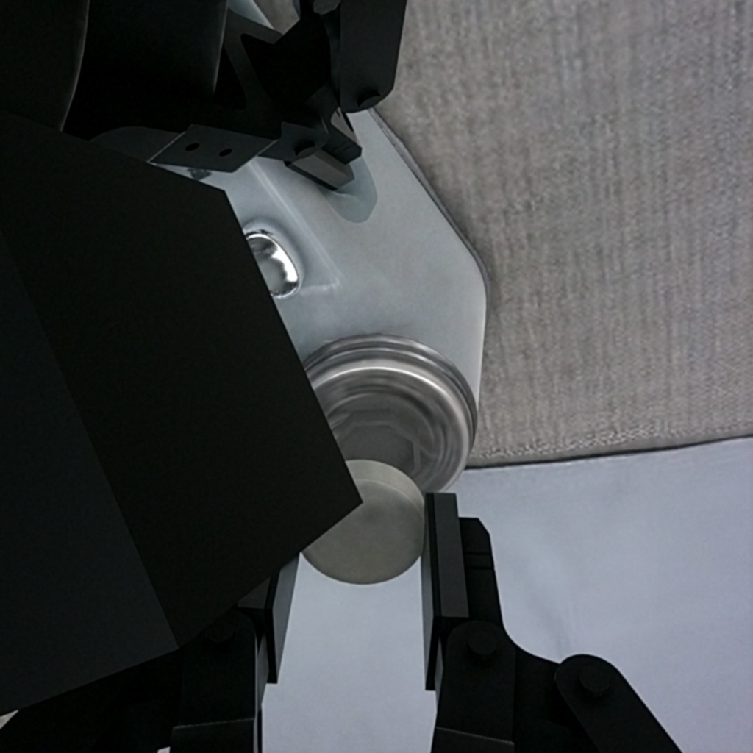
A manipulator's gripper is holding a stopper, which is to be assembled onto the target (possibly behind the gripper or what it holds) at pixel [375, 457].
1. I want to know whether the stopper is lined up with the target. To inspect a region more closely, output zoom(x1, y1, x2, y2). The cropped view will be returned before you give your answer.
zoom(220, 350, 460, 590)
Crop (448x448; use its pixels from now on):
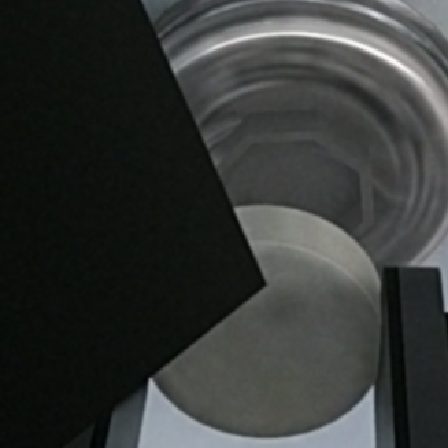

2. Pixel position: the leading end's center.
(265,305)

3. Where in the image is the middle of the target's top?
(289,201)

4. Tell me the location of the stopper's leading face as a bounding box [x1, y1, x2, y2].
[147, 205, 383, 397]

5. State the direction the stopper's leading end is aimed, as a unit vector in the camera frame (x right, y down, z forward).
[0.03, -0.45, 0.89]

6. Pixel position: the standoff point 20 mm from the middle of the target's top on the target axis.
(285,292)

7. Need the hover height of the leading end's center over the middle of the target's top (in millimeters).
22.5 mm

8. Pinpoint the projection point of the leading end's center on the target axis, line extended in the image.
(284,305)

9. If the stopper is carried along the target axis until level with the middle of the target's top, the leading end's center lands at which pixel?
(272,200)

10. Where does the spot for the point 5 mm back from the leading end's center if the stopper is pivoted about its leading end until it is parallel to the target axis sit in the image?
(263,331)

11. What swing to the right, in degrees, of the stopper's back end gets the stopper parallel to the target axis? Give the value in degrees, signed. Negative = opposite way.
0

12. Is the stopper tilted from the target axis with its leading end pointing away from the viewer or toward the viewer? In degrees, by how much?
away, 3°

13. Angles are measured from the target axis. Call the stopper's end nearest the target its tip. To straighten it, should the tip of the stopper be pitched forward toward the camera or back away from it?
The tip should be pitched forward toward the camera.

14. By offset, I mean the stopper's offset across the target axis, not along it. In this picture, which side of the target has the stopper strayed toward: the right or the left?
It has strayed toward the left.
